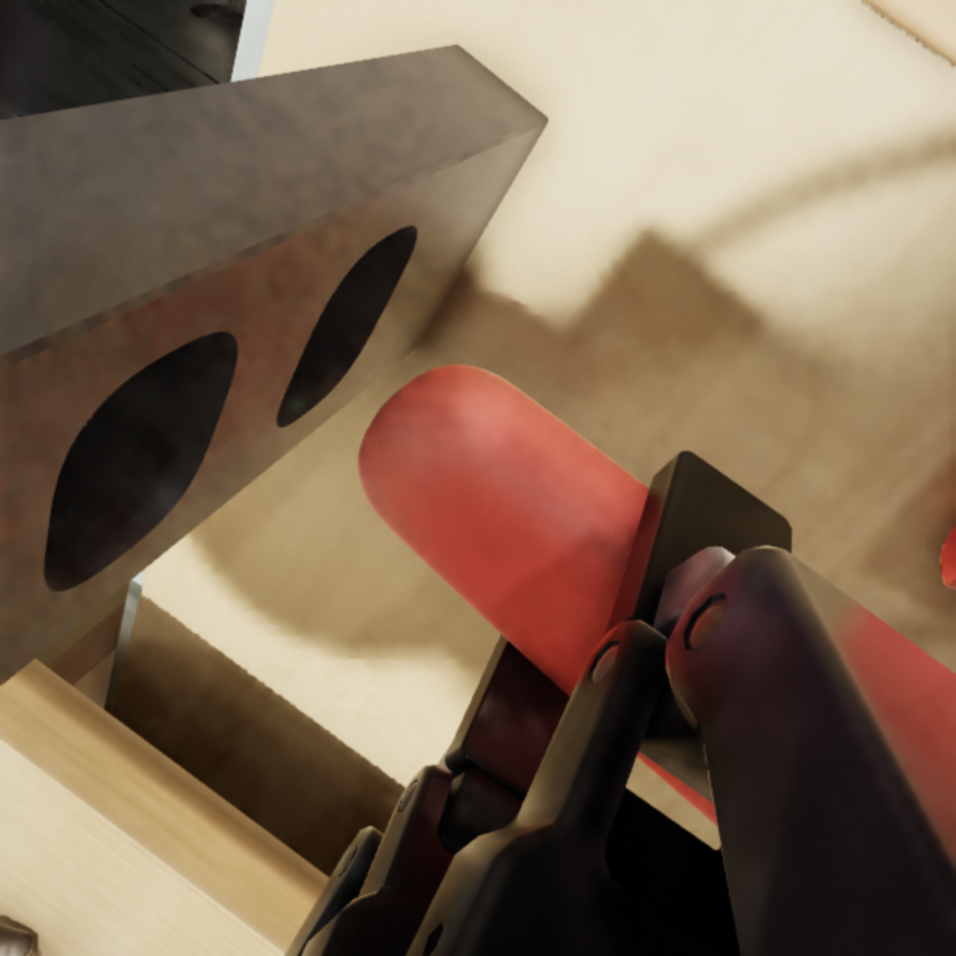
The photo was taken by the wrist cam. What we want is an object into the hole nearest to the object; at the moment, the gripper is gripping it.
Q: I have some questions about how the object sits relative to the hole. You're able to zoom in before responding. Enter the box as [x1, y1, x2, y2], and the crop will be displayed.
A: [140, 90, 690, 640]
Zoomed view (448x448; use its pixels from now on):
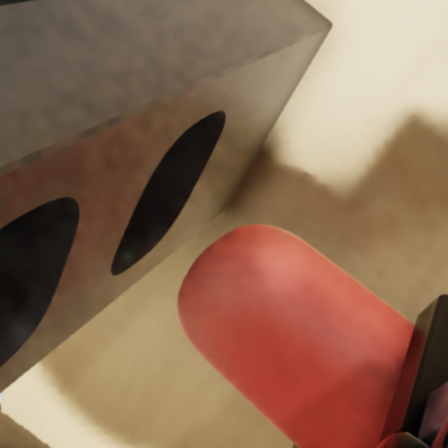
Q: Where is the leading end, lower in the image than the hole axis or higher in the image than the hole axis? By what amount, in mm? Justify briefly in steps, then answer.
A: Leading end at [200, 257], hole at [167, 198]
Gap along the axis ≈ 10.9 mm
Pushed straight in, it lands at [159, 225]
Its miss has a component of 25.5 px down in the image
Scale that way ≈ 5.0 px/mm
Offset = 25.5 / 5.0 = 5.1 mm
Answer: Lower, 5.1 mm
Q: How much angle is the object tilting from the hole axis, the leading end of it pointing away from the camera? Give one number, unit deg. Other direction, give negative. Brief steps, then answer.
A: If it were straight, the object would be seen about 81° from end-on
It's seen about 80° from end-on
Its rear end leans 81 - 80 = 1° toward the camera, so its leading end points away from the camera
Answer: 1
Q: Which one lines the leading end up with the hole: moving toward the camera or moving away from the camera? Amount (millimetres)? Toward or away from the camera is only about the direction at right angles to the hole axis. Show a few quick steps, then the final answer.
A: Leading end at [200, 257], hole at [167, 198]
Gap along the axis ≈ 10.9 mm
Pushed straight in, it lands at [159, 225]
Its miss has a component of 10.7 px away from the camera
Scale that way ≈ 1.27 px/mm
Offset = 10.7 / 1.27 = 8.4 mm
Answer: Toward, 8.4 mm
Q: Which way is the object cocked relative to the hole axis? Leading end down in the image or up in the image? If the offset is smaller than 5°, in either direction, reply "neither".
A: neither
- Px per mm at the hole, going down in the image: 5.2
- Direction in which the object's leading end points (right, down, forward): [-0.76, -0.65, 0.02]
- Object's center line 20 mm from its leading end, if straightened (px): [275, 318]
